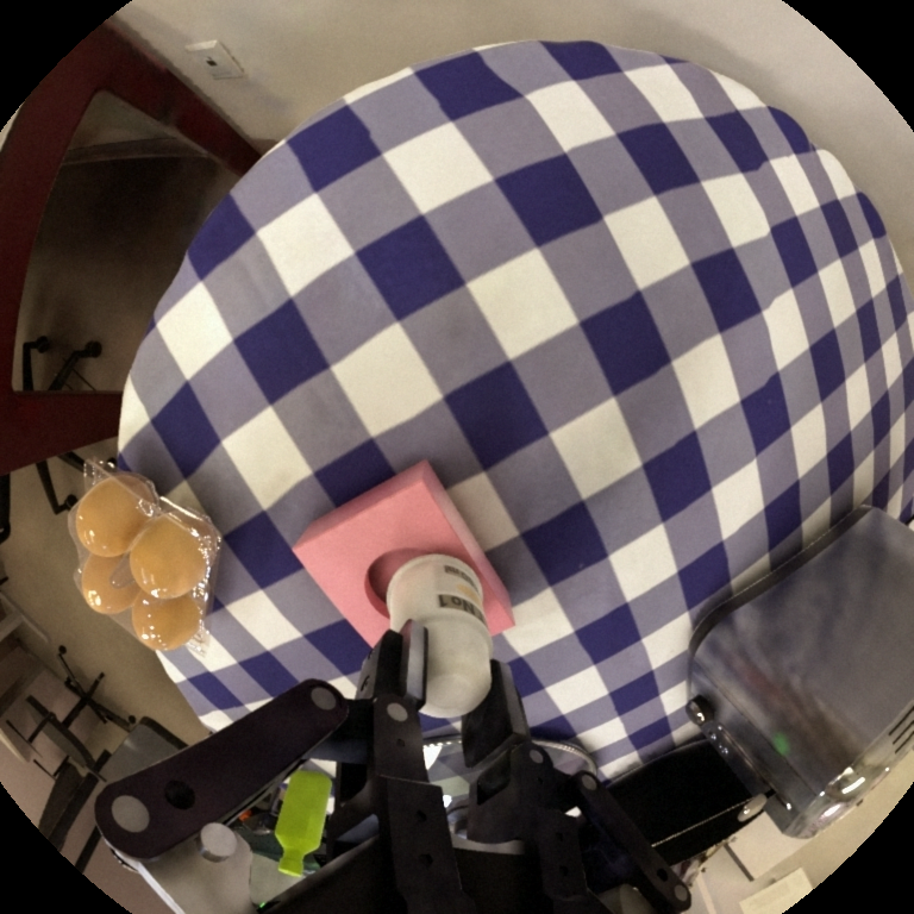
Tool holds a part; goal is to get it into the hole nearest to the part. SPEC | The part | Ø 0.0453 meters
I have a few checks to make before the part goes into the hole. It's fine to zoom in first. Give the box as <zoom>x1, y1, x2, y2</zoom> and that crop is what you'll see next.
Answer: <zoom>260, 480, 580, 800</zoom>
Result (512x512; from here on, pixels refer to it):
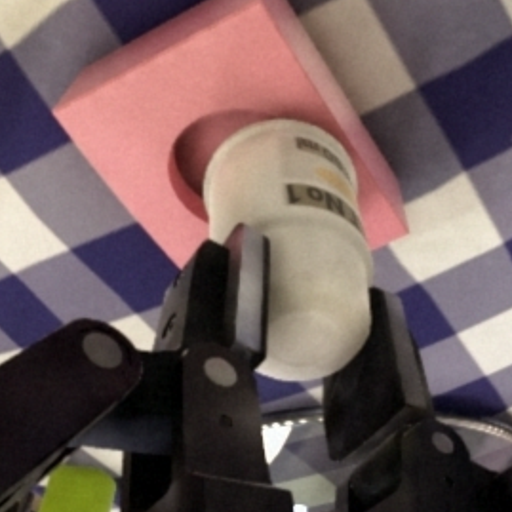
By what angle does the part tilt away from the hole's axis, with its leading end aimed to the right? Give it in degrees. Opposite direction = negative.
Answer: -4
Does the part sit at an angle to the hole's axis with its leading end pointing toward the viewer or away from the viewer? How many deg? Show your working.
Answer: If it were straight, the part would be seen about 36° from end-on
It's seen about 26° from end-on
Its rear end leans 36 - 26 = 10° toward the viewer, so its leading end points away from the viewer
Answer: 10 degrees away
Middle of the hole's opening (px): (243, 175)
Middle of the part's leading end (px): (280, 188)
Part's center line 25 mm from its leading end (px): (285, 229)
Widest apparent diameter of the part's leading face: 151 px
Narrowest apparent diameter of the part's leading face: 133 px
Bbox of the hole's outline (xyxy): [168, 108, 320, 233]
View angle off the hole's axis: 35 degrees
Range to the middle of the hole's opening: 19.4 cm
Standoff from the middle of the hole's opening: 6.1 mm
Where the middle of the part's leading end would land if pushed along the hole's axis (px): (280, 177)
